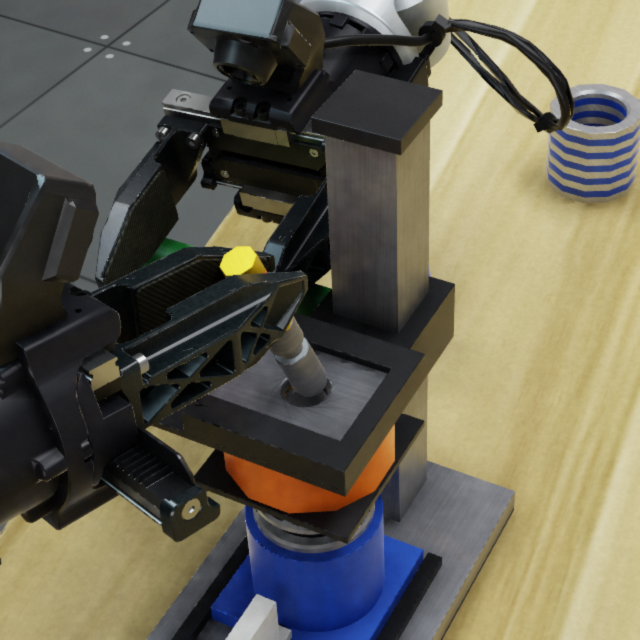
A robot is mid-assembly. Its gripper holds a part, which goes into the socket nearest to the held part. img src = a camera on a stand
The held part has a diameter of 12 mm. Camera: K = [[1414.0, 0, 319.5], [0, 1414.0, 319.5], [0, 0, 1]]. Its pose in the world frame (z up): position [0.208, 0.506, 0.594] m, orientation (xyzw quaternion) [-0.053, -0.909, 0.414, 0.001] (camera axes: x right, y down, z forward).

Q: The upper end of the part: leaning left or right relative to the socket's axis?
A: Left
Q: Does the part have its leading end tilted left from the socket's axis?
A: No
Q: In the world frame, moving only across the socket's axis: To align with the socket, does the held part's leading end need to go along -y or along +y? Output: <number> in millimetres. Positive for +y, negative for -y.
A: -1
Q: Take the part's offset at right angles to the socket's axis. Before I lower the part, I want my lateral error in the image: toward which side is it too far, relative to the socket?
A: The right.
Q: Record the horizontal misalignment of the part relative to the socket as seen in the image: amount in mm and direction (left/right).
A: 2 mm right
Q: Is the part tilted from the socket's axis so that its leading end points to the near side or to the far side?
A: Far side
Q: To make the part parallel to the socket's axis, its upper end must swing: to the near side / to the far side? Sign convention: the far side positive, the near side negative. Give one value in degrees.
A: +9
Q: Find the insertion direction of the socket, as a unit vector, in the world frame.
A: [0.00, 0.00, -1.00]
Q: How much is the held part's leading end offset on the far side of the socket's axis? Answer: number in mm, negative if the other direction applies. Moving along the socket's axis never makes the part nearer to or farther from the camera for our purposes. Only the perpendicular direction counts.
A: 0
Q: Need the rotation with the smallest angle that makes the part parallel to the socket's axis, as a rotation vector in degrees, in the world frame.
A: [8, -18, 0]
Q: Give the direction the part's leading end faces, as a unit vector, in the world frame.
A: [-0.31, -0.13, -0.94]
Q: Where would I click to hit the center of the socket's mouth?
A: (305, 388)
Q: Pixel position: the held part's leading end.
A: (312, 384)
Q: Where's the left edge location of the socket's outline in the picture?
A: (280, 390)
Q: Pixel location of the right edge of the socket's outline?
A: (330, 387)
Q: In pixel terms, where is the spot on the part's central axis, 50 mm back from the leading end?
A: (257, 293)
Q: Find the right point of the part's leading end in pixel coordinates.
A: (327, 380)
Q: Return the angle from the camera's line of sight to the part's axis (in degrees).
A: 41 degrees
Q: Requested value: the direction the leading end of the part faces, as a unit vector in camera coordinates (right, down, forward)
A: [0.33, 0.59, 0.73]
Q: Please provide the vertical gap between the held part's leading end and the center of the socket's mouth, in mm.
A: 2 mm
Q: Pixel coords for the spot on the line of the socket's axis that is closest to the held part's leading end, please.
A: (305, 384)
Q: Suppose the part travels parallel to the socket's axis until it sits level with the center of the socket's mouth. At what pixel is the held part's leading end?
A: (312, 389)
